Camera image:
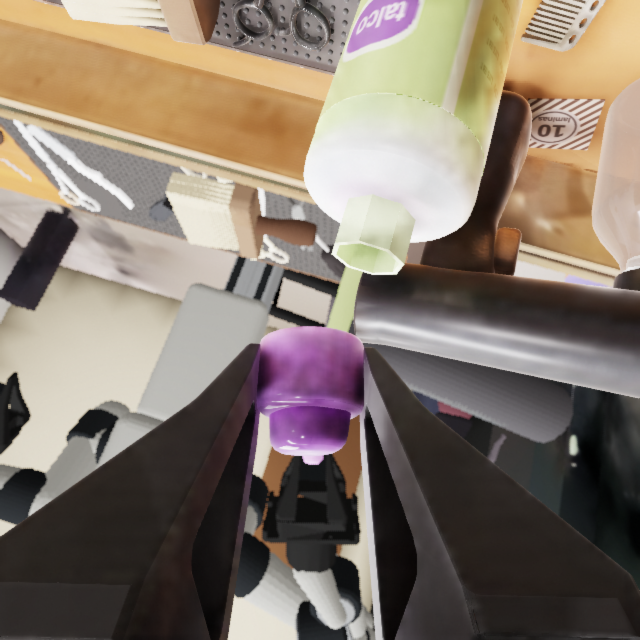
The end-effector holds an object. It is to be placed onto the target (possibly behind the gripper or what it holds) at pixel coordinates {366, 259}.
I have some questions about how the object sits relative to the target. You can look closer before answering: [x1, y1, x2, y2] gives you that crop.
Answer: [230, 150, 610, 530]
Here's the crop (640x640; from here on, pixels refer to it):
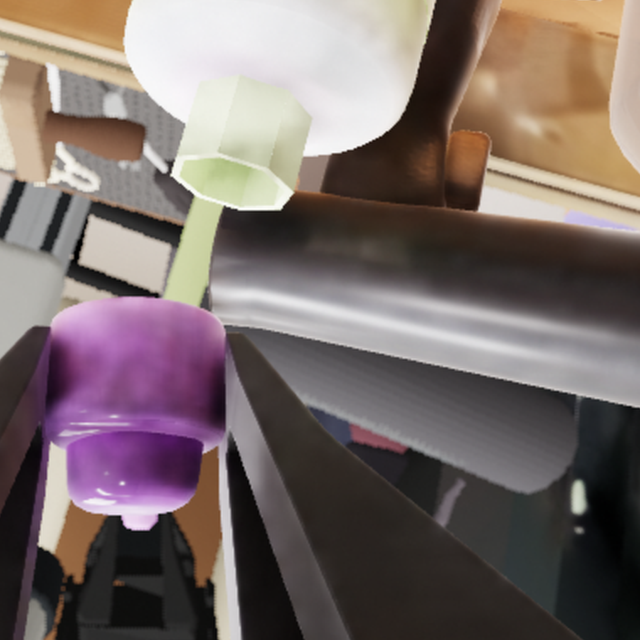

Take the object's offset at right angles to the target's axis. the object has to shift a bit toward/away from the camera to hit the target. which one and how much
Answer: away, 7.1 mm

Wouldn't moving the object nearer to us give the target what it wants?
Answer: No

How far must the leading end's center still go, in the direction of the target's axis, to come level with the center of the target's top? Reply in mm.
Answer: 30.8 mm

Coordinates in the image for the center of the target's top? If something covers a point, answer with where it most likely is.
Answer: (230, 184)

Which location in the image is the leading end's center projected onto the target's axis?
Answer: (181, 350)

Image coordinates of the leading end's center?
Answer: (137, 327)

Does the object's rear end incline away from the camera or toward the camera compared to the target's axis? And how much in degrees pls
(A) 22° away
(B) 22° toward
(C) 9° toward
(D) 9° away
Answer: C

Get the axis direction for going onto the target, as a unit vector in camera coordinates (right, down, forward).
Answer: [0.29, -0.92, 0.26]

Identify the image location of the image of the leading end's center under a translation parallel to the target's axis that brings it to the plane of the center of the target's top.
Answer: (190, 154)

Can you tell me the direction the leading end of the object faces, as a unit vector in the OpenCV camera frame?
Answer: [0.01, -0.92, 0.39]

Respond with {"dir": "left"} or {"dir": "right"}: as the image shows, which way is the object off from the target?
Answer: {"dir": "left"}

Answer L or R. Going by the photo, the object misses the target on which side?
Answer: L

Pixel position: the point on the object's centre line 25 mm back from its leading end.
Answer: (134, 490)
